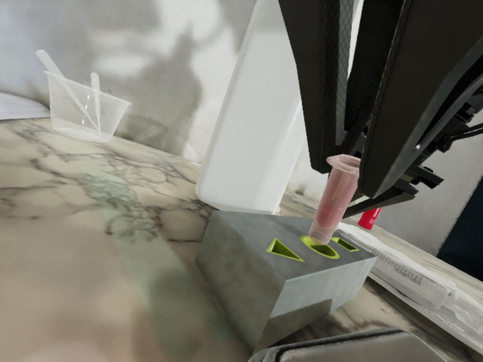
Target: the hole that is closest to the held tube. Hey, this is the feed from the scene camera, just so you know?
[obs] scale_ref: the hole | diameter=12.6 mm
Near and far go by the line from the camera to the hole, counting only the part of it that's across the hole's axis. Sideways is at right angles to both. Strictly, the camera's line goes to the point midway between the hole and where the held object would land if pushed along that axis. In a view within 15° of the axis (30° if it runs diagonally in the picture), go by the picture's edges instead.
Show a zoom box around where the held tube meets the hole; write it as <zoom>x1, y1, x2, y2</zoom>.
<zoom>260, 160, 380, 280</zoom>
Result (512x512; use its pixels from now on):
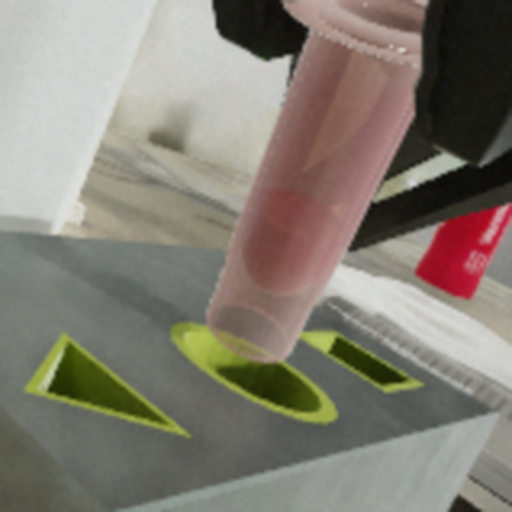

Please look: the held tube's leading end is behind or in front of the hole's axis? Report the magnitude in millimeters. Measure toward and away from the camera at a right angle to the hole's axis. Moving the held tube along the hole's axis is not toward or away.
1.0 mm behind

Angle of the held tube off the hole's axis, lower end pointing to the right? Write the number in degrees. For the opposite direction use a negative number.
1

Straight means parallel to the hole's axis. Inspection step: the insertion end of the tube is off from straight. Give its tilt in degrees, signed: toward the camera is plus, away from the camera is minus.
-22°
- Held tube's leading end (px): (248, 330)
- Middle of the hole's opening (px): (251, 369)
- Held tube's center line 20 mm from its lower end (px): (327, 150)
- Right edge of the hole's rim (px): (321, 406)
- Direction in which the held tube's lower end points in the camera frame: [-0.14, 0.87, 0.47]
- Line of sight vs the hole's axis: 73 degrees
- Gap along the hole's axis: 2.8 mm
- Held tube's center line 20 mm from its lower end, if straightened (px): (340, 133)
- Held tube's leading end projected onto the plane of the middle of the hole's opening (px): (235, 357)
